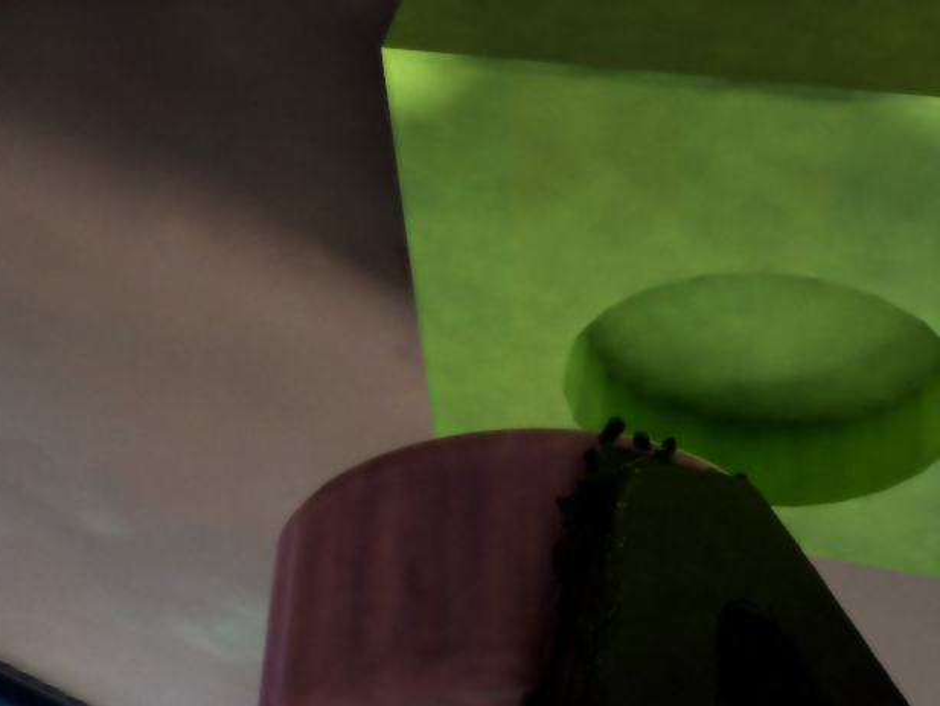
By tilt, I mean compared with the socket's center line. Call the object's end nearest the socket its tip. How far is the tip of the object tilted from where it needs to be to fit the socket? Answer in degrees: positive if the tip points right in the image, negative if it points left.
-13°

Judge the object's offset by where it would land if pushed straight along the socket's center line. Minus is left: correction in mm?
25 mm

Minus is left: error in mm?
-25 mm

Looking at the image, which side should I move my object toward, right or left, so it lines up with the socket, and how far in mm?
Right, 25 mm

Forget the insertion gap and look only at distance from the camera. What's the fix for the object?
Move it away from the camera.
